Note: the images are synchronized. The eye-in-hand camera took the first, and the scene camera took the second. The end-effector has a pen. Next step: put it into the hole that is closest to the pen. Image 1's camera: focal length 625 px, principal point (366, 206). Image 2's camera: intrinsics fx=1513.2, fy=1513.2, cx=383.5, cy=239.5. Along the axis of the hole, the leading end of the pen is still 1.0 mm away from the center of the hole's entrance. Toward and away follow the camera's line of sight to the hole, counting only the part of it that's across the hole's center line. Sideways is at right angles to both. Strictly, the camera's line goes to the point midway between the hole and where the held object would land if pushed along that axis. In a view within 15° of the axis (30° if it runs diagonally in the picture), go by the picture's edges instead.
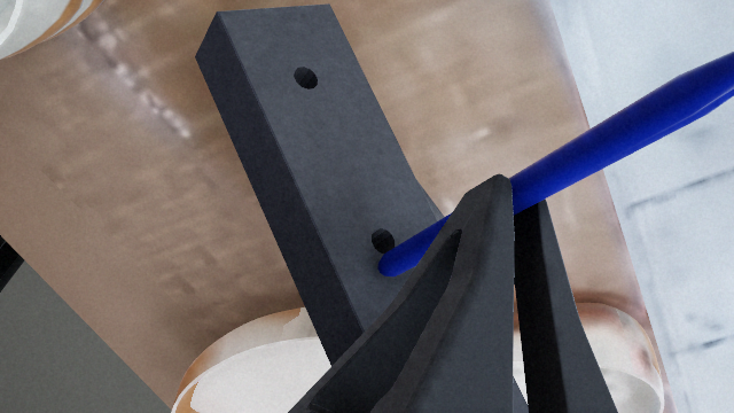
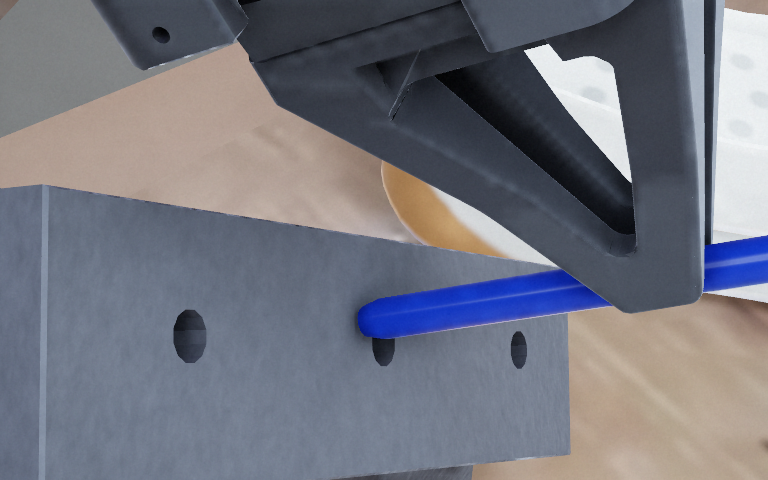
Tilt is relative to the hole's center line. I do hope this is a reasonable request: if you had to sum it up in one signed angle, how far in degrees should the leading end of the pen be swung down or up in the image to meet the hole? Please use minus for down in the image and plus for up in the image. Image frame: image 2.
+5.6°

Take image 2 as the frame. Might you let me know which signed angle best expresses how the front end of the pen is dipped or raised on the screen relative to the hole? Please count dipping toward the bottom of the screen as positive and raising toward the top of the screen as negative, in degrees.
+5.6°

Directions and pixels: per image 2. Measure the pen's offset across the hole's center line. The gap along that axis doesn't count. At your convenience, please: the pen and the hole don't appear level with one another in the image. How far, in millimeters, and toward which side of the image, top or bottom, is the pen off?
Toward the top, 4.5 mm

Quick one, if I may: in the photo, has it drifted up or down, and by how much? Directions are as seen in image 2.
Up, 4.5 mm

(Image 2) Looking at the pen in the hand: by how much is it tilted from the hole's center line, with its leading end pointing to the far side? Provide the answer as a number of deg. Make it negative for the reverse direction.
1.2

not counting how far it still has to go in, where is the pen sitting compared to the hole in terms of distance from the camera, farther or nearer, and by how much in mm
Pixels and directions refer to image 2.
nearer, 8.0 mm

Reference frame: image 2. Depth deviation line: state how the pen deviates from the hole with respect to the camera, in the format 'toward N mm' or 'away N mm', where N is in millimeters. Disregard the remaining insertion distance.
toward 8.0 mm
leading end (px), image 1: (386, 267)
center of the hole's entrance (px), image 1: (383, 241)
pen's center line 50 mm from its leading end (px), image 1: (476, 216)
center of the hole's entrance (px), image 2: (383, 344)
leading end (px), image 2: (366, 321)
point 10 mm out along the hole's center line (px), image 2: (428, 343)
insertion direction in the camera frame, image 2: [-0.86, 0.06, 0.51]
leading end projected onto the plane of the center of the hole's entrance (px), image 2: (361, 321)
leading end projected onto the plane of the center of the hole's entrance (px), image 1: (384, 268)

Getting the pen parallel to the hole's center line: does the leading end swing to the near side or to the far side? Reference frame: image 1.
near side

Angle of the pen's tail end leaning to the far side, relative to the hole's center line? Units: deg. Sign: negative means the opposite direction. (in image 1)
-5.7

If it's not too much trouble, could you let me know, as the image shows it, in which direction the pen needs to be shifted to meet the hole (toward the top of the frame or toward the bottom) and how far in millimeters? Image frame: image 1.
Toward the top of the frame, 7.5 mm
